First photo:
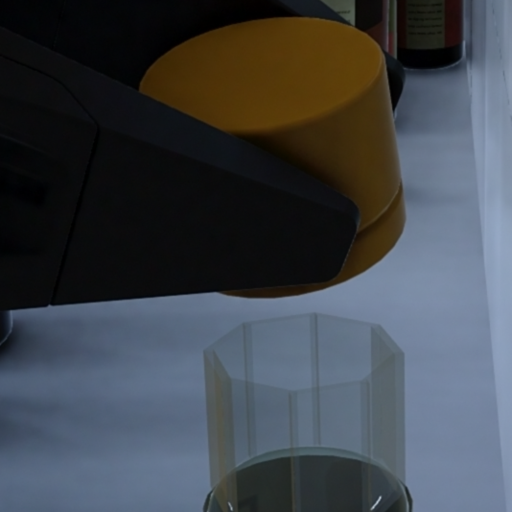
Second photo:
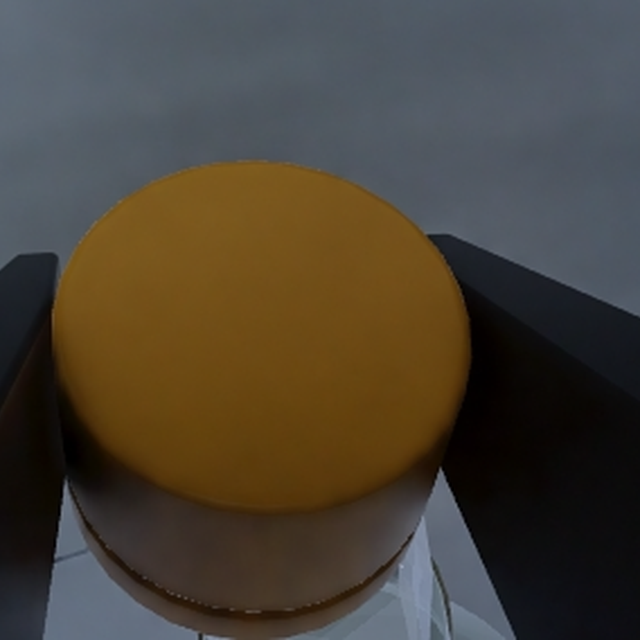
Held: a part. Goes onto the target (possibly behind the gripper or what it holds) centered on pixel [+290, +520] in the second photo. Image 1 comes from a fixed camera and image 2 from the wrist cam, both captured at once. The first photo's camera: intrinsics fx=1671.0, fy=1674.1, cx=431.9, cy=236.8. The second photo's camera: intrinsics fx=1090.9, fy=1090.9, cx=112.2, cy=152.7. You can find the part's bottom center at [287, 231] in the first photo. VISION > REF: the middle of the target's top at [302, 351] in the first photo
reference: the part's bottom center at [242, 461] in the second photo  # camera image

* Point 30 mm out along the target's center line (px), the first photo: [296, 149]
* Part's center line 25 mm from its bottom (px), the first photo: [259, 72]
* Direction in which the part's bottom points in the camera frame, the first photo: [0.10, 0.84, 0.54]
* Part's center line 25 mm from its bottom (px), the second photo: [259, 316]
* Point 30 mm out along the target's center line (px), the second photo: [237, 365]
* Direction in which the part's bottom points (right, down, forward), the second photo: [0.04, 0.67, 0.74]
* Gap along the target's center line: 17 mm
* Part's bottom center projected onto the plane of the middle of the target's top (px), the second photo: [272, 542]
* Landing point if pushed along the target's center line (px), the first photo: [291, 344]

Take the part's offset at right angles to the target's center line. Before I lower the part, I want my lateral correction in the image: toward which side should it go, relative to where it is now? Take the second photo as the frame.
The right.

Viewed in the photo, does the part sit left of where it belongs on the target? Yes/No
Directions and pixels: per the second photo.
Yes

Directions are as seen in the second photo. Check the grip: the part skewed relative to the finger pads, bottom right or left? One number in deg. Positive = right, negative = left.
0

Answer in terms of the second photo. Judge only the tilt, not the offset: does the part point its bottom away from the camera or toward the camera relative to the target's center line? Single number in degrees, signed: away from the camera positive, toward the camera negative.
6

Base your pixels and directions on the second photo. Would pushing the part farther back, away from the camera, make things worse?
No

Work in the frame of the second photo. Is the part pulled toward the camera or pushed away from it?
pulled

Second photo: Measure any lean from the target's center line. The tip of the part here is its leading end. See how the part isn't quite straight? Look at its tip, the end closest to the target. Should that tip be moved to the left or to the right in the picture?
Right

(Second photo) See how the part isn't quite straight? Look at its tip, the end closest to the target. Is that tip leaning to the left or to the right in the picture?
Left
